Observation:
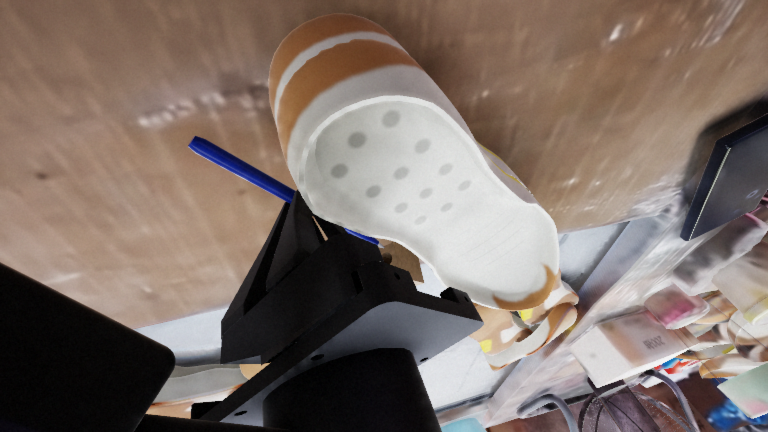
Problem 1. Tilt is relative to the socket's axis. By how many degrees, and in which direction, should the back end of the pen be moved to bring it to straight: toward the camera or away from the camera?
14°, toward the camera
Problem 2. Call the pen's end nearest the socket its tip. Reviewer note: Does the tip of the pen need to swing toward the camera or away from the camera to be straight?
The tip needs to swing 14° away from the camera.
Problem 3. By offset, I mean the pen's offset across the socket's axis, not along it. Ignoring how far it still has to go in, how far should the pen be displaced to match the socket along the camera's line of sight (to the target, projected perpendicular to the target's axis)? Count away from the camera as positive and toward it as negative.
-3 mm
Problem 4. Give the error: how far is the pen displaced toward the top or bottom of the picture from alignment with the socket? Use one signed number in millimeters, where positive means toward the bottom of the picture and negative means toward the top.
-7 mm
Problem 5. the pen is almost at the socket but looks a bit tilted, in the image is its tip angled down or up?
its tip is angled down.
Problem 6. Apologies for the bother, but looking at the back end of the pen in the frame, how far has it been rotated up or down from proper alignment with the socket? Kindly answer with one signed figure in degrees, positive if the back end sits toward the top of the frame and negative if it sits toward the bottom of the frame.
+7°
